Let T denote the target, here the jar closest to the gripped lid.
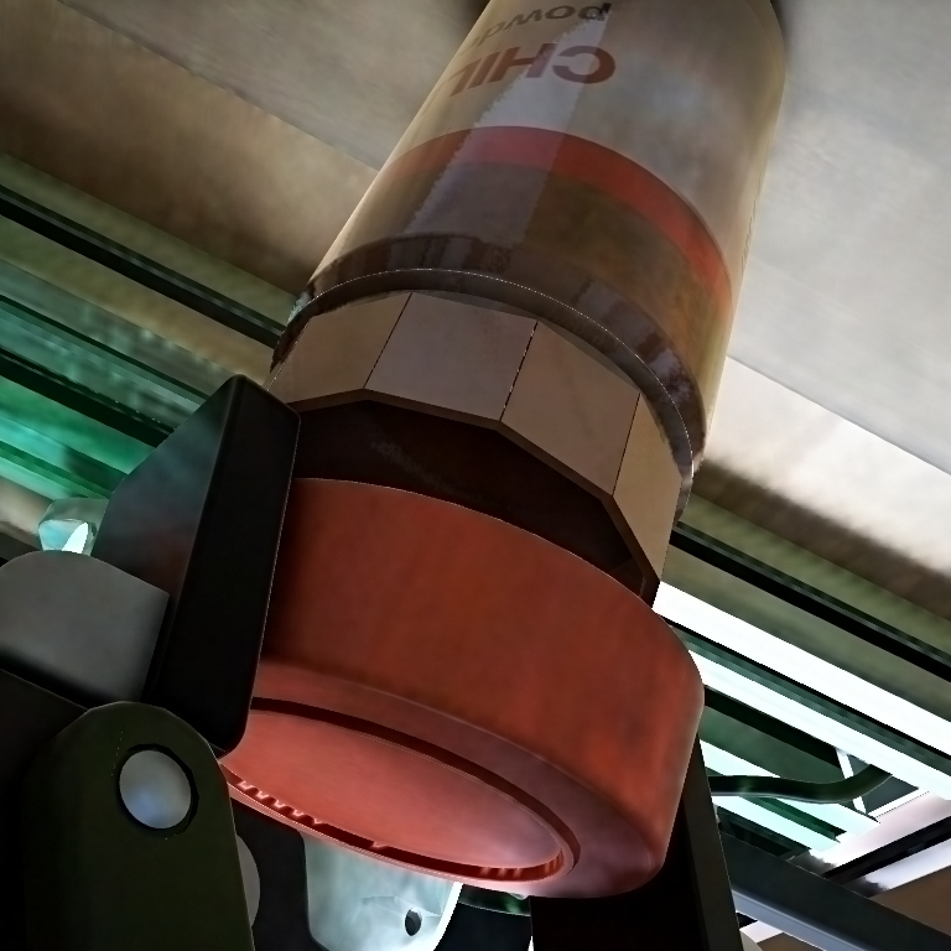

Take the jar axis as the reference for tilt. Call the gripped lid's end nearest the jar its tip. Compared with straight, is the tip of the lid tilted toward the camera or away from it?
The tip is tilted 6° toward the camera.

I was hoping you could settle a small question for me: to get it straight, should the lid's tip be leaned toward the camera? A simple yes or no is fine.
No

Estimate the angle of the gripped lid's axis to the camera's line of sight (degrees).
67

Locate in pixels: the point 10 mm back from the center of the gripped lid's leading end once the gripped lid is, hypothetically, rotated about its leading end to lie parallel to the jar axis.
(403, 722)

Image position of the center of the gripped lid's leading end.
(433, 639)

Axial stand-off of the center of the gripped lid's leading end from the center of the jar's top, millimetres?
8.2 mm

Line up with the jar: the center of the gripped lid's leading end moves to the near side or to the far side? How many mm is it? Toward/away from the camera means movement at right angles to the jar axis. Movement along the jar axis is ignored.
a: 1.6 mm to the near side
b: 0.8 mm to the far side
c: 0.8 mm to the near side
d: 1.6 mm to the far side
a

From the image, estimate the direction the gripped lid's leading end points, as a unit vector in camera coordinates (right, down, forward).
[0.29, -0.79, 0.54]

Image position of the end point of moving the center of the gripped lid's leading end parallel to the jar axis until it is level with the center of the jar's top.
(456, 577)

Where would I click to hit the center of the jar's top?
(429, 558)

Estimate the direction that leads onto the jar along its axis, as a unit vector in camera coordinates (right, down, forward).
[0.28, -0.73, 0.62]
